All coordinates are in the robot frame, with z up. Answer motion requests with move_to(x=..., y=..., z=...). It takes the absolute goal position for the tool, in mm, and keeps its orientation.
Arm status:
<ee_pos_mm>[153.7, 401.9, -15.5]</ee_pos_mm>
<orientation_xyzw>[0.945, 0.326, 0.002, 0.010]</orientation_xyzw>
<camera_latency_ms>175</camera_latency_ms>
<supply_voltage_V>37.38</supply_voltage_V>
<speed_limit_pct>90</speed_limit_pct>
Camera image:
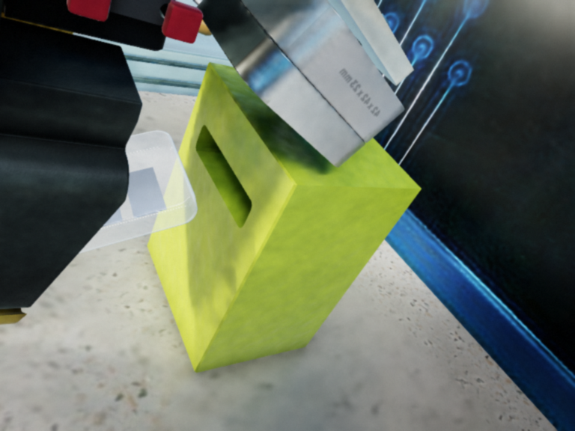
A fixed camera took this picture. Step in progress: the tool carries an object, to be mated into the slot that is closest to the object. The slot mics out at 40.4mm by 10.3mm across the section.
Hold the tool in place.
move_to(x=153.7, y=401.9, z=-15.5)
